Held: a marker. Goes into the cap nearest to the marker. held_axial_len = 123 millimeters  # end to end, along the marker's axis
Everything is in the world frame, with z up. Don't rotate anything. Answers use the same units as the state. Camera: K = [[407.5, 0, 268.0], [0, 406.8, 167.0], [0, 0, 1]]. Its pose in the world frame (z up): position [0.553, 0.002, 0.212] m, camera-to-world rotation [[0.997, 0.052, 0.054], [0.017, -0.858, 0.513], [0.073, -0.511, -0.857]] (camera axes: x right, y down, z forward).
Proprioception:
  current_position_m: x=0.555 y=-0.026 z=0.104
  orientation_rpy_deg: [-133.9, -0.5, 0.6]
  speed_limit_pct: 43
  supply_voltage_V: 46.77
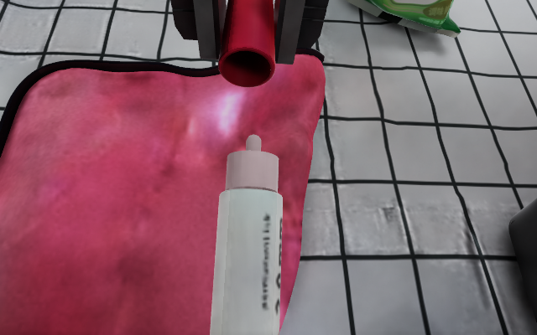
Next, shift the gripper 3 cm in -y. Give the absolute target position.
x=0.555 y=-0.056 z=0.104
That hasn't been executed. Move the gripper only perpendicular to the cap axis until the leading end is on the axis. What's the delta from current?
x=-0.003 y=0.000 z=-0.003
